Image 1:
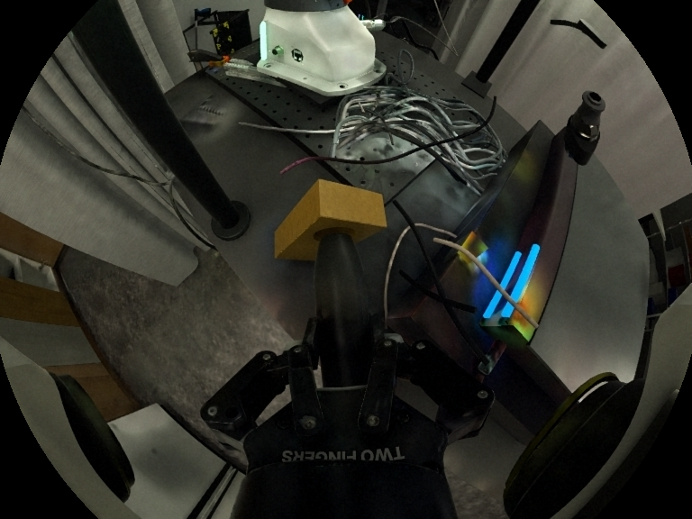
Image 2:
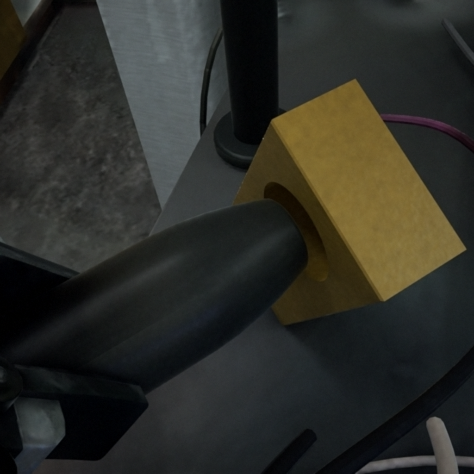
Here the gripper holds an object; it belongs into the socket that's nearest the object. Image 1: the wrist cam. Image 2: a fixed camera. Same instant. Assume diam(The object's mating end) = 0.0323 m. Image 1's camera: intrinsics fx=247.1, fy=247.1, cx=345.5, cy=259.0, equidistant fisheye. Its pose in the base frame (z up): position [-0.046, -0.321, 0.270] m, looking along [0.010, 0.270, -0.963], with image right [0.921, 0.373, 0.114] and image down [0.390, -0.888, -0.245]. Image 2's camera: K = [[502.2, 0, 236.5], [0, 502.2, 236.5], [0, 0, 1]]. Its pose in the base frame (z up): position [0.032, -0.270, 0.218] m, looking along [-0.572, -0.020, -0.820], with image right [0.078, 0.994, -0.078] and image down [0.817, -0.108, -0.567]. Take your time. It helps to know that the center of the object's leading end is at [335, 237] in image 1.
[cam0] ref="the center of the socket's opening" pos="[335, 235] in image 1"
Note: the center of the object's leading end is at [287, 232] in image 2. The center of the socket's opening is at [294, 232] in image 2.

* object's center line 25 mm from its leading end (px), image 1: [338, 269]
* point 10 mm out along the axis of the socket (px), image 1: [336, 247]
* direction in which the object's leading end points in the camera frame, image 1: [-0.09, -0.97, 0.22]
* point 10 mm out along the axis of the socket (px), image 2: [267, 247]
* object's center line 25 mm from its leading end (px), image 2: [219, 271]
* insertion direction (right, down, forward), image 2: [0.85, -0.46, 0.24]
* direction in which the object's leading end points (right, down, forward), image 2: [0.84, -0.48, 0.24]
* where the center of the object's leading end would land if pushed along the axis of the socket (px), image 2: [294, 228]
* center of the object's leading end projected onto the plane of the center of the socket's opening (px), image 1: [335, 234]

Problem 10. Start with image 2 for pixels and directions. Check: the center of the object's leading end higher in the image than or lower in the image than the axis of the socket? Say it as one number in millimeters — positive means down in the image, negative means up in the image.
-1

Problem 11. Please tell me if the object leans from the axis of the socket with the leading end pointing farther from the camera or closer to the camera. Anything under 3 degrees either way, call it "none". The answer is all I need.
none

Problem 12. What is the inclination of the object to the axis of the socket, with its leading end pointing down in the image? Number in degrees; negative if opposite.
-1.1

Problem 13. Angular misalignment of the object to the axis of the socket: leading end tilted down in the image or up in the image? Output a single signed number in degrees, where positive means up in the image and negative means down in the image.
+1.1

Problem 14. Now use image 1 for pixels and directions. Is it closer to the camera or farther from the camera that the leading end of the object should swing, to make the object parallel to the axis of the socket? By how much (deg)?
0.9 degrees farther
